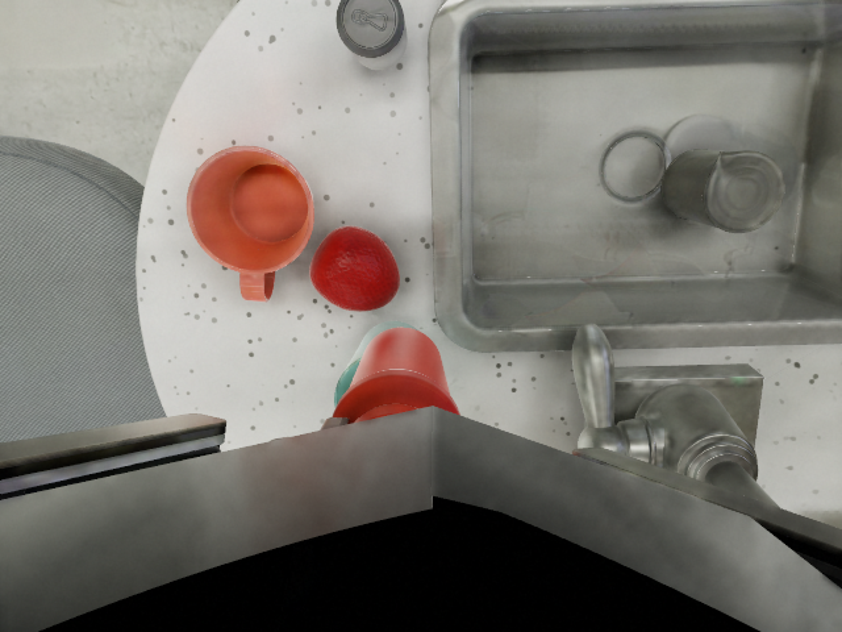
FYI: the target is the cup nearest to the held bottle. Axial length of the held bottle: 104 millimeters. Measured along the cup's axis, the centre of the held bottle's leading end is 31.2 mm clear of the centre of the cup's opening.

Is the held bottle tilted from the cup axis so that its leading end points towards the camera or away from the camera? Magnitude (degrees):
4.4 degrees away
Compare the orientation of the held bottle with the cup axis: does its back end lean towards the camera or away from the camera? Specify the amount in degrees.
4.4 degrees towards
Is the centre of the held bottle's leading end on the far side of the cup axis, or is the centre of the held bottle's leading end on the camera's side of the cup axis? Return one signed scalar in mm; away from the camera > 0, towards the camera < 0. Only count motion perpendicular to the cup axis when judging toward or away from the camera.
-30
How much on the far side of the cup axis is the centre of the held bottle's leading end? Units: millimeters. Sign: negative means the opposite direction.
-30
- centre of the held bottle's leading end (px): (401, 365)
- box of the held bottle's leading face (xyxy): [362, 326, 441, 402]
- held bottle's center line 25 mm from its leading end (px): (400, 385)
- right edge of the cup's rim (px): (437, 408)
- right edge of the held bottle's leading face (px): (441, 369)
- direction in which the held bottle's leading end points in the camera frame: [-0.01, -0.20, 0.98]
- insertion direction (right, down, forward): [0.01, -0.28, 0.96]
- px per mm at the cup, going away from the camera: 2.0
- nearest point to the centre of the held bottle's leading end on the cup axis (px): (382, 434)
